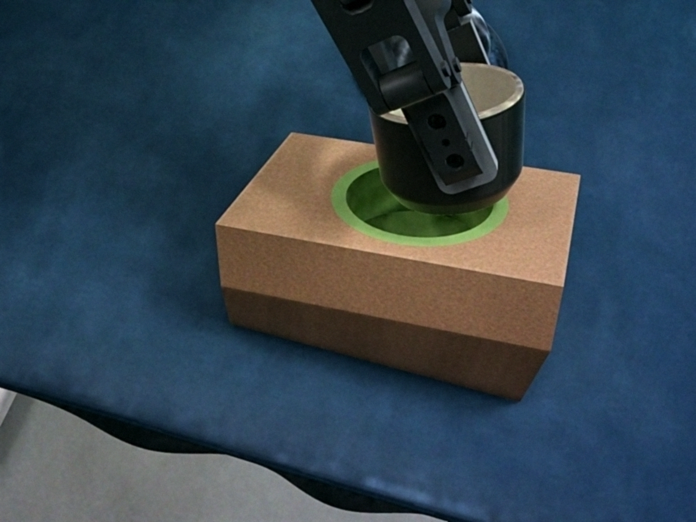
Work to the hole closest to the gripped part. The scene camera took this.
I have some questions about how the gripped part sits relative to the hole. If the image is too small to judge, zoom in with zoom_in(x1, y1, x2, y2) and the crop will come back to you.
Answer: zoom_in(320, 20, 660, 360)
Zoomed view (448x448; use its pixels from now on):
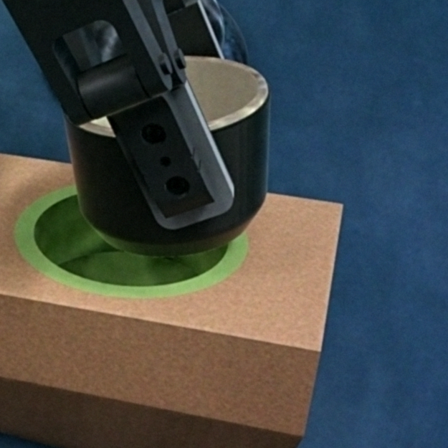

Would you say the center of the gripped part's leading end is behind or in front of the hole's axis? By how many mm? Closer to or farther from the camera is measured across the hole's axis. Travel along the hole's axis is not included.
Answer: In front, 1 mm

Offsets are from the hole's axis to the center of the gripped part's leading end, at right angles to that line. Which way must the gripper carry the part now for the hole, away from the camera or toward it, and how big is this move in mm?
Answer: Away from the camera, 1 mm.

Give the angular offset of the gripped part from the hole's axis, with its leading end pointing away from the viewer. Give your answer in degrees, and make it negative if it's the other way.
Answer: -1
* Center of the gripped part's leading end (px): (173, 219)
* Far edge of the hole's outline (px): (135, 188)
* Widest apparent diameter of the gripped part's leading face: 159 px
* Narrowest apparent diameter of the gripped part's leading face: 75 px
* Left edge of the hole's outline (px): (34, 226)
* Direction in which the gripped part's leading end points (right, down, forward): [0.13, 0.83, 0.54]
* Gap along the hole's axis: 7 mm
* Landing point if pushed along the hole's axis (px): (171, 238)
